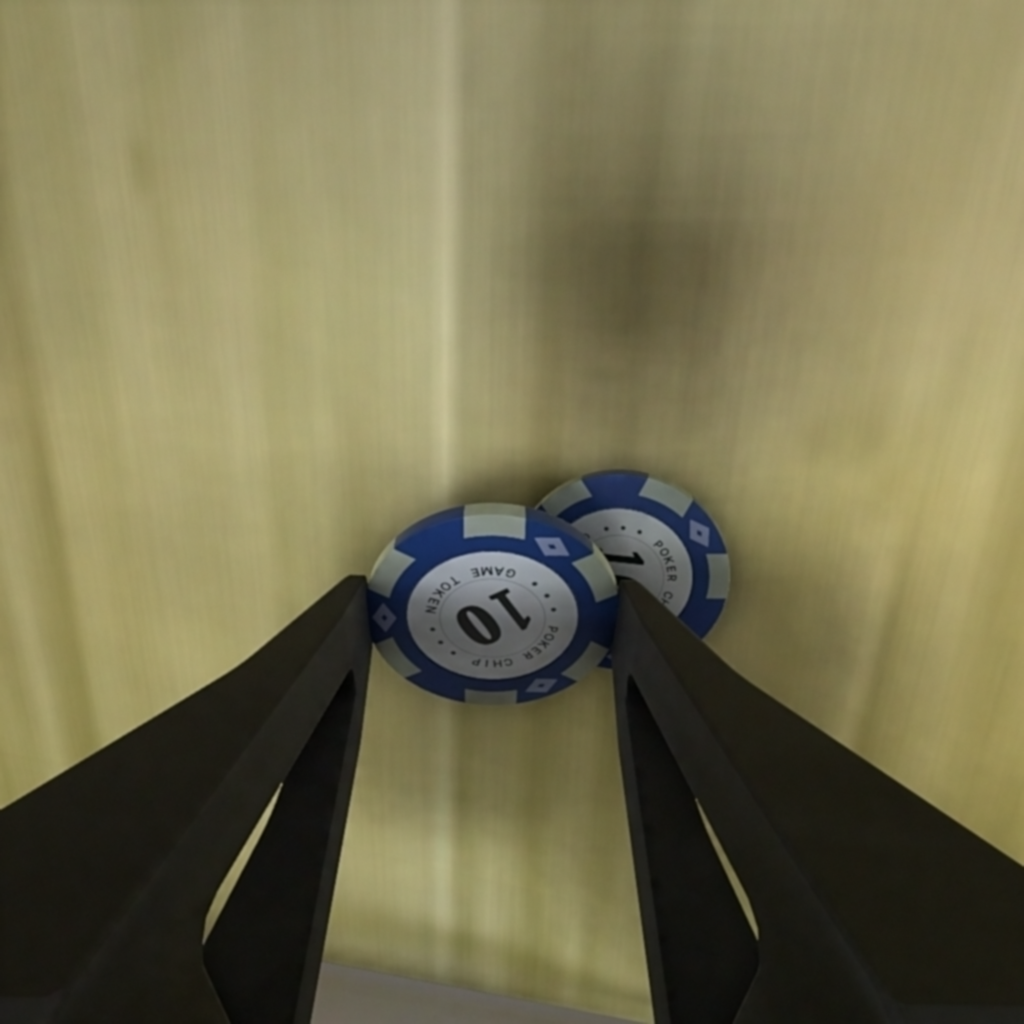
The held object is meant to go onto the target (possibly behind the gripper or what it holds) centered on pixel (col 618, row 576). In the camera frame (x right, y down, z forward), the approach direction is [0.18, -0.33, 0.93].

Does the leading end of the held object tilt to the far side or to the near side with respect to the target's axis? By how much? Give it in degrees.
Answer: 12° to the near side

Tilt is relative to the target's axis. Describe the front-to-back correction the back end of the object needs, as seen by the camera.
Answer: Leaning toward the camera

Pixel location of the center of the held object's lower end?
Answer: (492, 606)

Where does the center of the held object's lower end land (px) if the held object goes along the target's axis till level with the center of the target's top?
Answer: (517, 553)

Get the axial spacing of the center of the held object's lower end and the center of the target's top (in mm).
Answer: 22.5

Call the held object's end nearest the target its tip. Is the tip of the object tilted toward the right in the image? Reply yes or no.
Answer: no
